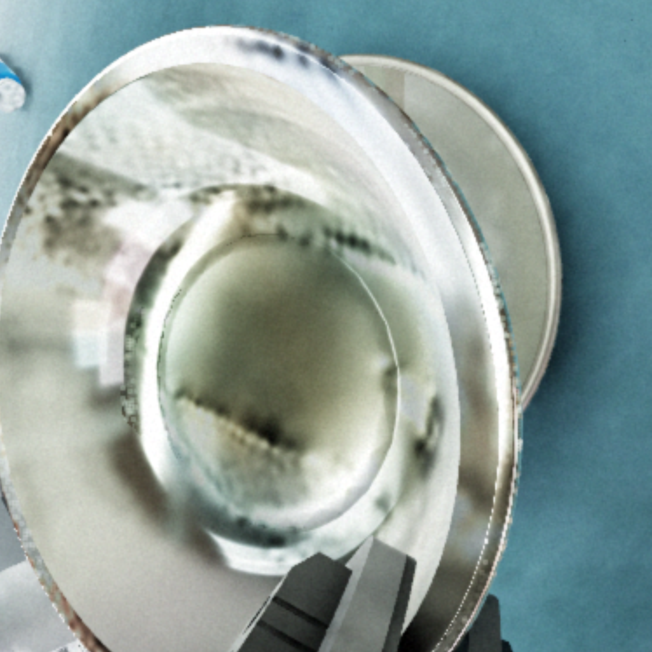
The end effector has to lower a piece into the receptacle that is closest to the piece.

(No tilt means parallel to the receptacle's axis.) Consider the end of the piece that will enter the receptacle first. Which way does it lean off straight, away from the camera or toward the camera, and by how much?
Away from the camera, 7.0°

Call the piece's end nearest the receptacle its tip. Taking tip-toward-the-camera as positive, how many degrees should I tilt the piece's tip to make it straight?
7.0 degrees

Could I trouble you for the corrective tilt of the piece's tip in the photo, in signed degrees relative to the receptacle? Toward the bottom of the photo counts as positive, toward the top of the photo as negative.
-7.7°

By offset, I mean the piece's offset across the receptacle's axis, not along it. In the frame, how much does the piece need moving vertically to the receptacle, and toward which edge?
22.7 mm, toward the top edge

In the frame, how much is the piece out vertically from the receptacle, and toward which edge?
22.7 mm, toward the bottom edge

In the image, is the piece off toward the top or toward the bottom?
Bottom
